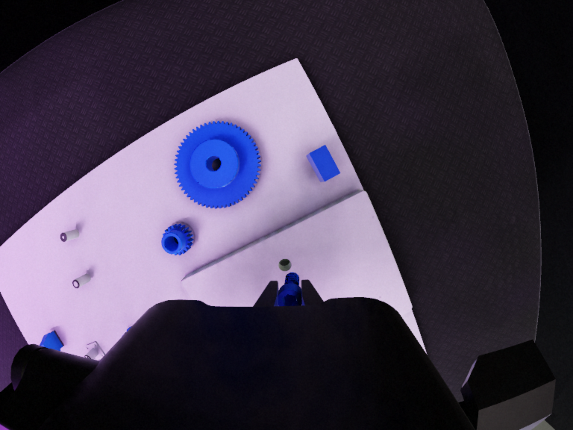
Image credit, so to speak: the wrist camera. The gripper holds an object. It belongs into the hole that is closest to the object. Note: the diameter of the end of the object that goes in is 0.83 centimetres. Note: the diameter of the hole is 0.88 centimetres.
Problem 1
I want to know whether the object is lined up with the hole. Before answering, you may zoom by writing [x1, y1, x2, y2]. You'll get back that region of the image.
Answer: [230, 220, 330, 320]
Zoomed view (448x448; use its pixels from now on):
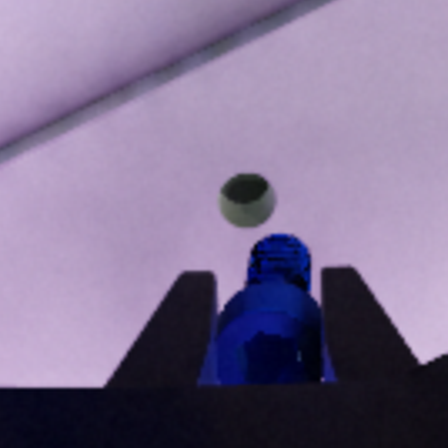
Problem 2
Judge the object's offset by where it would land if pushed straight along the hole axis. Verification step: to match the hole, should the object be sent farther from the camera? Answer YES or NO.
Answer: YES
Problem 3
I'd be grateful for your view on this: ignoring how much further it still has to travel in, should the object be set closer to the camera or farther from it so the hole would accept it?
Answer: farther
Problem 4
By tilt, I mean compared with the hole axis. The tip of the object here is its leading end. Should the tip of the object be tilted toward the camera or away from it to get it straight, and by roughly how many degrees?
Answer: Away from the camera, 5°
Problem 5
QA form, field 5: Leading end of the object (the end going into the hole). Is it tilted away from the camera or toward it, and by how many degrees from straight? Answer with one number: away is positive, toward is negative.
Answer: -5°
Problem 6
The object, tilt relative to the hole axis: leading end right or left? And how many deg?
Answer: right, 8°
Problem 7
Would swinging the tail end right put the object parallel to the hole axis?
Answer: yes
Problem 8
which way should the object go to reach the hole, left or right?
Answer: left
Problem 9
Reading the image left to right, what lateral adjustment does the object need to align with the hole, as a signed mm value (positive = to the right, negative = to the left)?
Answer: -3.1 mm
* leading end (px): x=280, y=260
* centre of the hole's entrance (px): x=247, y=200
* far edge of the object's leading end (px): x=285, y=288
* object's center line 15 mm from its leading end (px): x=273, y=311
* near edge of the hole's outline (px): x=242, y=173
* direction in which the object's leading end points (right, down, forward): [0.07, -0.21, 0.97]
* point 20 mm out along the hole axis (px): x=253, y=238
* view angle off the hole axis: 16°
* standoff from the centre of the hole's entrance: 35.2 mm
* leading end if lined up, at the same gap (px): x=258, y=273
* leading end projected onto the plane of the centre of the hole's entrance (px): x=265, y=190
